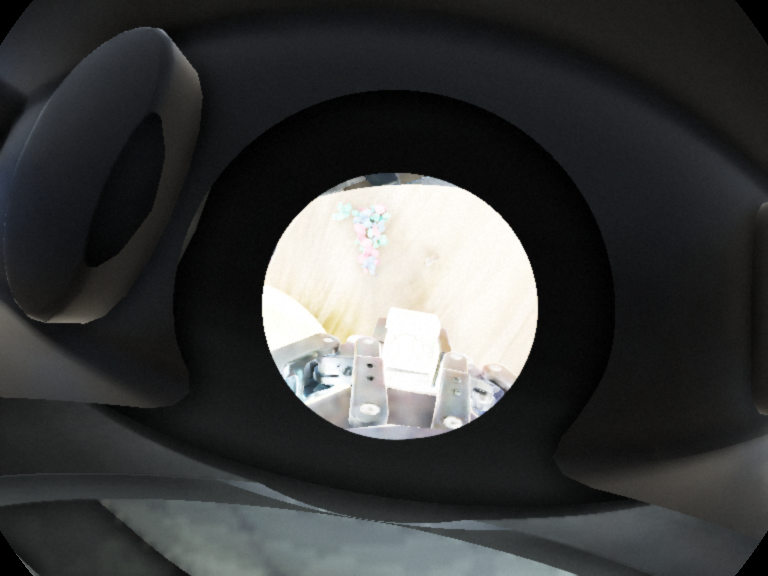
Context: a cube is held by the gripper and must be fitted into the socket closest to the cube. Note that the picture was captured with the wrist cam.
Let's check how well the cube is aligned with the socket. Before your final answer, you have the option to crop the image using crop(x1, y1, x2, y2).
crop(340, 300, 450, 410)
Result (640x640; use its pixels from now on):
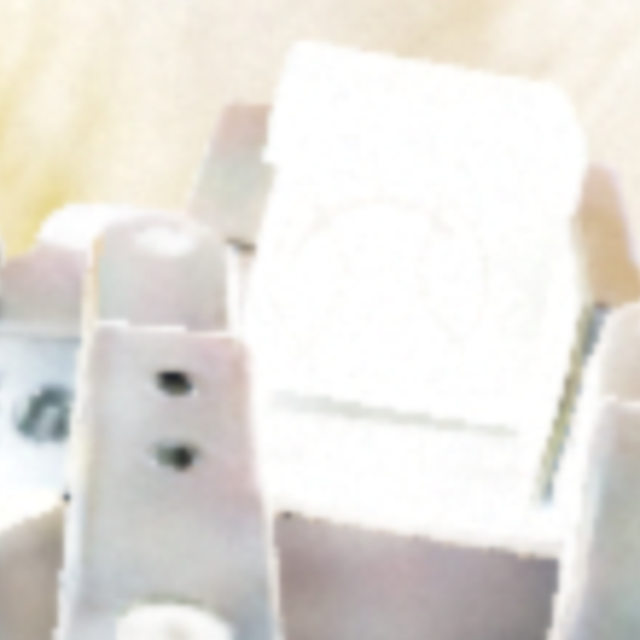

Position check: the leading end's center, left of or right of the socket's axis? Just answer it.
left

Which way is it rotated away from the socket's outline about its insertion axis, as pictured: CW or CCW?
CCW

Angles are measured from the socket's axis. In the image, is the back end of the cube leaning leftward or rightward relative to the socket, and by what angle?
Rightward, 5°

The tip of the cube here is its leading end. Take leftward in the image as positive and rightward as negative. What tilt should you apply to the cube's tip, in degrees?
-5°

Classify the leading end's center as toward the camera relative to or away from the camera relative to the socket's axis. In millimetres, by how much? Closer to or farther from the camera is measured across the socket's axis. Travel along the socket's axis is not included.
Hard to tell from this view: probably between 15.0 mm toward and 5.0 mm toward. I'd look again from closer, or from another side.

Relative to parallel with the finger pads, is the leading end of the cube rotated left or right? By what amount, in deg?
0 deg

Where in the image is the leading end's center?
(380, 358)

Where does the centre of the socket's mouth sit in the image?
(398, 378)

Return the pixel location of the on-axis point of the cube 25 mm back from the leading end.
(423, 133)

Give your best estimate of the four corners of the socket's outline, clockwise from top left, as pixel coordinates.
(276, 324), (543, 355), (541, 441), (230, 403)

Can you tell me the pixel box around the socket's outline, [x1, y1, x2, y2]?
[230, 324, 543, 441]

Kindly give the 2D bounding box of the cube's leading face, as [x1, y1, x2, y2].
[225, 290, 528, 434]

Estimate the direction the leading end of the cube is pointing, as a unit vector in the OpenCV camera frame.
[-0.16, 0.98, 0.12]

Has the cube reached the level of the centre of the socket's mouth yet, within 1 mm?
no

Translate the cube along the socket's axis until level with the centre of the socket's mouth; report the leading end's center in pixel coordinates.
(374, 407)

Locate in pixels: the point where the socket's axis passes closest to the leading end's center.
(403, 331)
